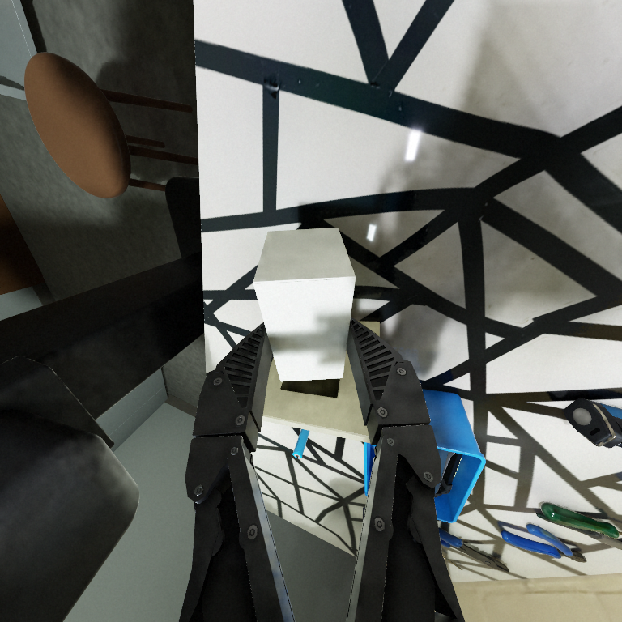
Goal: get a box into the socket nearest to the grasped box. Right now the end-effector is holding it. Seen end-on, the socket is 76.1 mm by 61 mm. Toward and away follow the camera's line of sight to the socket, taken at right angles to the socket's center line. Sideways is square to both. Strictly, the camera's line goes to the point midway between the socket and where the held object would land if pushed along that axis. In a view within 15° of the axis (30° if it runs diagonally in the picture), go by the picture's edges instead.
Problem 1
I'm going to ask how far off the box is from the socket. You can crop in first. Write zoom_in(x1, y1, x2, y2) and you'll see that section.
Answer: zoom_in(190, 230, 400, 440)
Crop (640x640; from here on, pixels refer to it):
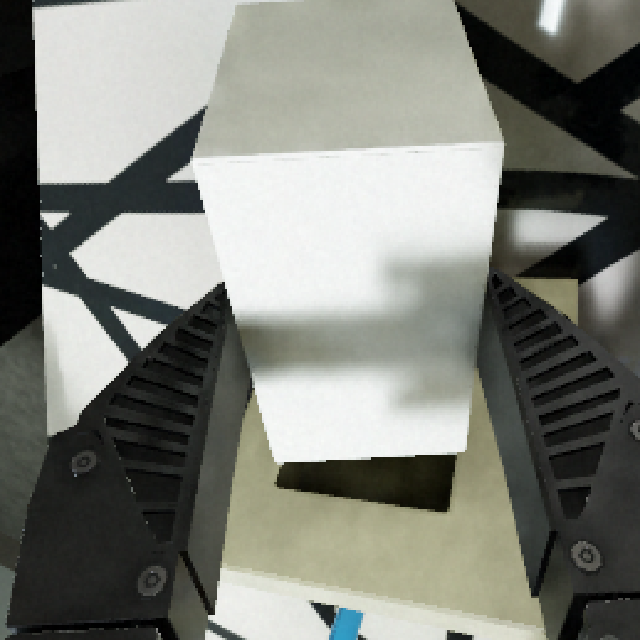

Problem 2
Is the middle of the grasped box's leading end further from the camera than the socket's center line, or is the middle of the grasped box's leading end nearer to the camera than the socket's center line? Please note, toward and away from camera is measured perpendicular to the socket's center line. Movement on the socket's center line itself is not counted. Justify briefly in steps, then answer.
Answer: Leading end at x=365, y=361, socket at x=380, y=394
Gap along the axis ≈ 19.8 mm
Pushed straight in, it lands at x=379, y=388
Its miss has a component of 6.0 px further from the camera
Scale that way ≈ 2.39 px/mm
Offset = 6.0 / 2.39 = 2.5 mm
=> Further

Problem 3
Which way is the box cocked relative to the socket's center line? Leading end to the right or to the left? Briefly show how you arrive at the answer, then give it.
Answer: Leading end at x=365, y=361
50 mm back along its center line: x=358, y=256
If it were straight, that would be at x=322, y=272
The difference has a component of 39.2 px to the right
At about 3.46 px/mm, that's 39.2 / 3.46 = 11.3 mm
Its tail end leans asin(11.3 / 50) = 13° that way, so its leading end points to the left
=> Left

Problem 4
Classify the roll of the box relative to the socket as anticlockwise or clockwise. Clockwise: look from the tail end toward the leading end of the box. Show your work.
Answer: Across its leading end, its midline runs from x=281, y=366 to x=449, y=356
Matched to the socket, that would run from x=286, y=347 to x=449, y=375
So it's rolled about 16° anticlockwise
=> Anticlockwise

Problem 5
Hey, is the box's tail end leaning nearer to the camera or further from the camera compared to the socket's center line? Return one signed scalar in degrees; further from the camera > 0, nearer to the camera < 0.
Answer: 1
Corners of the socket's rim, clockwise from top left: x=329, y=305, x=476, y=312, x=448, y=513, x=273, y=487
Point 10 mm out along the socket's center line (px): x=374, y=381
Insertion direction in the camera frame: [0.24, 0.64, 0.73]
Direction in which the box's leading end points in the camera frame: [0.04, 0.73, 0.68]
